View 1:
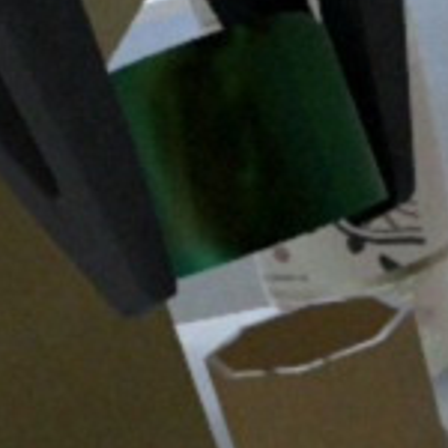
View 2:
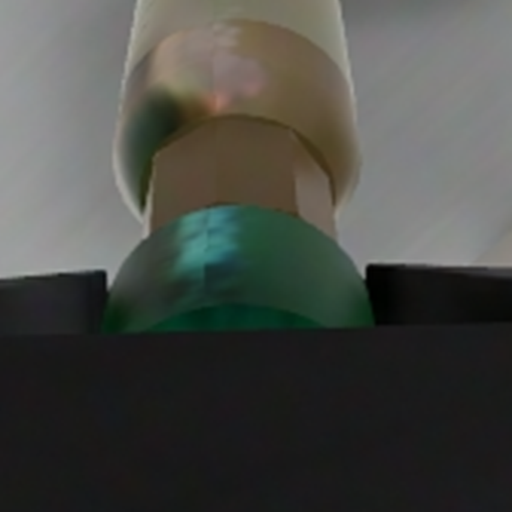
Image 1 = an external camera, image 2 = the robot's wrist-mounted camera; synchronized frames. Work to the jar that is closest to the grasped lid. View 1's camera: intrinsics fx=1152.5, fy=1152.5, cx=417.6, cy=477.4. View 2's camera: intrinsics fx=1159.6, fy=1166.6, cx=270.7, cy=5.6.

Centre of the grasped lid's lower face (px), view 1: (265, 241)
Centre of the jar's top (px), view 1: (306, 331)
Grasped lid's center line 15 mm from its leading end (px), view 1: (218, 120)
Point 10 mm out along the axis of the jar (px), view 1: (283, 255)
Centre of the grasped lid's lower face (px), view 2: (239, 324)
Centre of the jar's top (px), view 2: (238, 283)
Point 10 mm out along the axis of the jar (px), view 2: (239, 338)
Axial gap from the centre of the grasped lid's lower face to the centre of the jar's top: 11.5 mm
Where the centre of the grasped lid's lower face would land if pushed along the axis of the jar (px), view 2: (237, 261)
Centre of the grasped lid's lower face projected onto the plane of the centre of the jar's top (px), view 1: (291, 328)
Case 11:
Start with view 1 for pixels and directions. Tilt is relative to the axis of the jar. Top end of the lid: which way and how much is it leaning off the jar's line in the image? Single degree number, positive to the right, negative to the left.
-4°
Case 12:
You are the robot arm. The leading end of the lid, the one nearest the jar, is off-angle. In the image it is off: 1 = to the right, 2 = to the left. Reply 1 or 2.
1
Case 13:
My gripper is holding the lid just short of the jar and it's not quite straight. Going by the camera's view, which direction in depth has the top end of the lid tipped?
Away from the camera
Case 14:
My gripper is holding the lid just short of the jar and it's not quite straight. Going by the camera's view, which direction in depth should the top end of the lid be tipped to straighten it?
Toward the camera
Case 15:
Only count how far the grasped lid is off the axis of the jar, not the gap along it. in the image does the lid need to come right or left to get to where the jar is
right
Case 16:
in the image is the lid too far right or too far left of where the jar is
too far left
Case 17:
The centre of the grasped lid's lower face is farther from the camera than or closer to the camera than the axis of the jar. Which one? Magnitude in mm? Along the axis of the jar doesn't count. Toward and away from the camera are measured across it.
3.2 mm farther
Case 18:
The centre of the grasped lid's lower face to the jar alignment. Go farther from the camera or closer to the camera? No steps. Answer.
Closer
